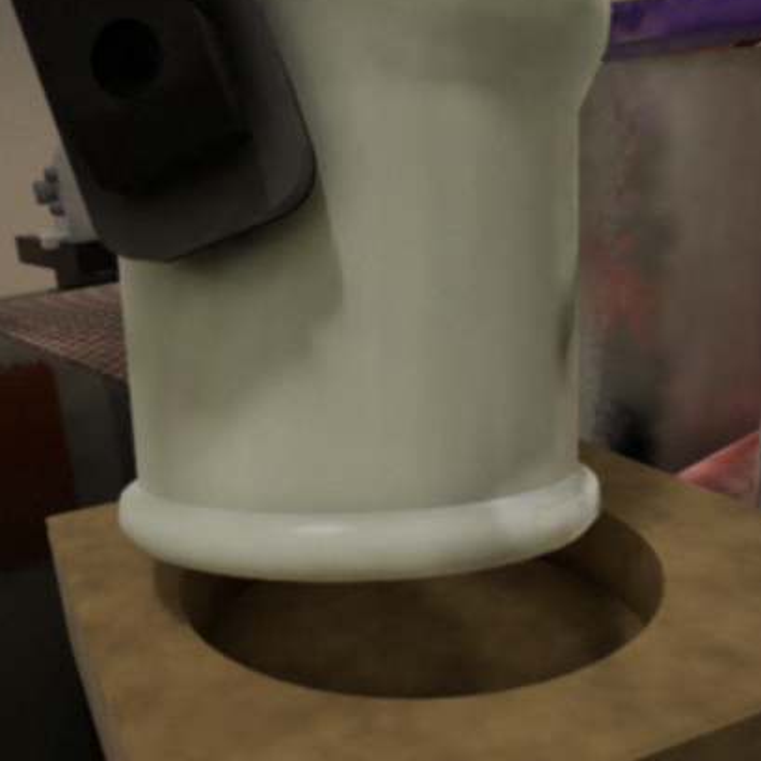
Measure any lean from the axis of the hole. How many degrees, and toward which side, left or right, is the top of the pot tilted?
2 degrees, right
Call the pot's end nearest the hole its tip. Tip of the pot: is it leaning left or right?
Left.
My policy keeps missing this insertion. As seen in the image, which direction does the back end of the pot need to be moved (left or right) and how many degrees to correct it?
Left, 2 degrees
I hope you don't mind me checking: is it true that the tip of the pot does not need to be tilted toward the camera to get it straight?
Yes
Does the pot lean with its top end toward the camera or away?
away
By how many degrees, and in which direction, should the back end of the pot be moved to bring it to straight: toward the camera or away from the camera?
10°, toward the camera
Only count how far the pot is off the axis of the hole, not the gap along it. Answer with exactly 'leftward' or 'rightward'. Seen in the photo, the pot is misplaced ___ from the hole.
leftward
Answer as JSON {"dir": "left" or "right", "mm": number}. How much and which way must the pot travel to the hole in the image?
{"dir": "right", "mm": 7}
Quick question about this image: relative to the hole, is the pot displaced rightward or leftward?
It's displaced leftward.
